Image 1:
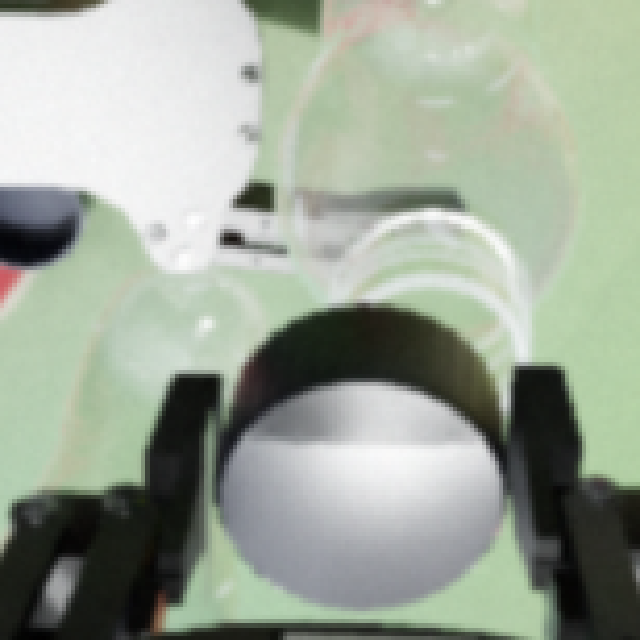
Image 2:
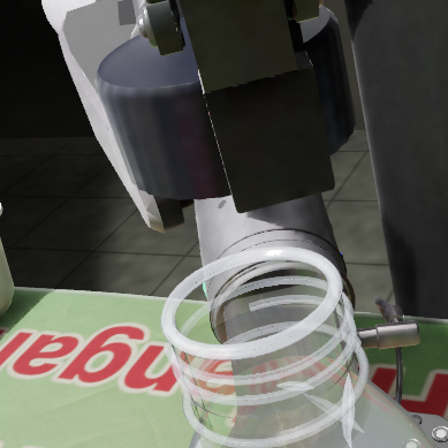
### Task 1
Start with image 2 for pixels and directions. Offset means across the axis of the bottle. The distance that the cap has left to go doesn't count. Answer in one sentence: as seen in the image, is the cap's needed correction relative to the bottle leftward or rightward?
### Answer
Its needed correction is leftward.
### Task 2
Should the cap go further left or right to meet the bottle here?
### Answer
left
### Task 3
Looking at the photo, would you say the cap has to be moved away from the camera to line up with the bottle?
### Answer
No
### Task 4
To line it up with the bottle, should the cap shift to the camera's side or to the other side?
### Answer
the camera's side
